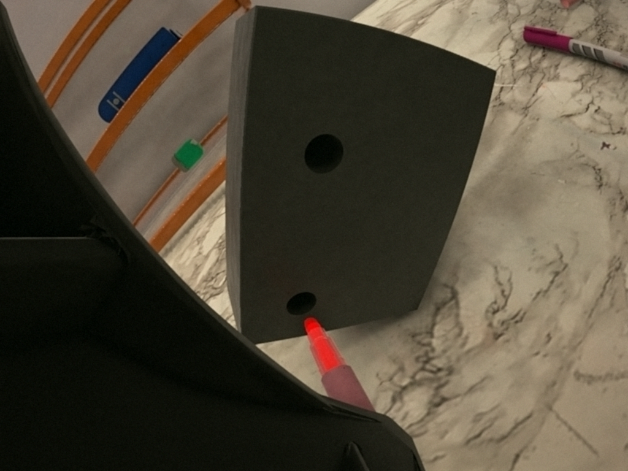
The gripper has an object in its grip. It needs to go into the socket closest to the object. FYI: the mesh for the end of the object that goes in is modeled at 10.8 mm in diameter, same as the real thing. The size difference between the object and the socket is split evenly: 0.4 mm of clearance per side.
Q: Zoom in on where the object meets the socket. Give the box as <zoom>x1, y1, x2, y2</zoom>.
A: <zoom>240, 250, 390, 400</zoom>
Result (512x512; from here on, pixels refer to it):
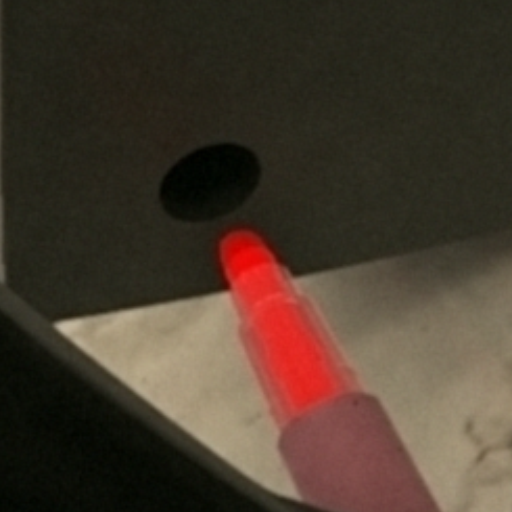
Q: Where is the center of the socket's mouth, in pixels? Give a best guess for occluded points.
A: x=210, y=183
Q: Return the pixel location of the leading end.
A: x=235, y=235
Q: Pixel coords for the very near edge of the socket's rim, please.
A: x=194, y=150
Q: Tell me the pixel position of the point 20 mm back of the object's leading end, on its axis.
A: x=305, y=377
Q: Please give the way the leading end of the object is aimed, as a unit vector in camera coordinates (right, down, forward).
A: [-0.35, -0.52, 0.78]
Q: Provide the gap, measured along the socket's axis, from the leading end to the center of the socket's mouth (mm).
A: 3
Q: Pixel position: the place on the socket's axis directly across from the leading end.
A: x=219, y=201
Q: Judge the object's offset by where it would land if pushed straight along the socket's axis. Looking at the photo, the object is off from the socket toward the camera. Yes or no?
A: No
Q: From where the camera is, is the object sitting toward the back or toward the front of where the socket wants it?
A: back
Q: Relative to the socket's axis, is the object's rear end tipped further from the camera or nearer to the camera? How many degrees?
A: 0 deg
